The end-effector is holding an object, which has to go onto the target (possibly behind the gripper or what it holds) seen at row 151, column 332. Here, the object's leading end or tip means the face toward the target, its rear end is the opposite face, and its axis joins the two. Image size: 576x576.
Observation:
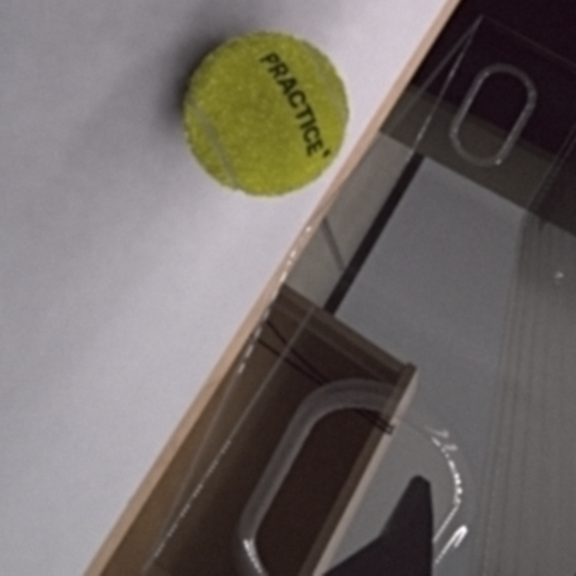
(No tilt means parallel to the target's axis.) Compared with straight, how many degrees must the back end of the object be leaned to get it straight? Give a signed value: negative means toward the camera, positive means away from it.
-9°
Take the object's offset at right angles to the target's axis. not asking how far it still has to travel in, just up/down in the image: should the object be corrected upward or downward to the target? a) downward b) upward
a
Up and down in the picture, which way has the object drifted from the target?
Up
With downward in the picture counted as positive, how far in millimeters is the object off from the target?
-1.5 mm
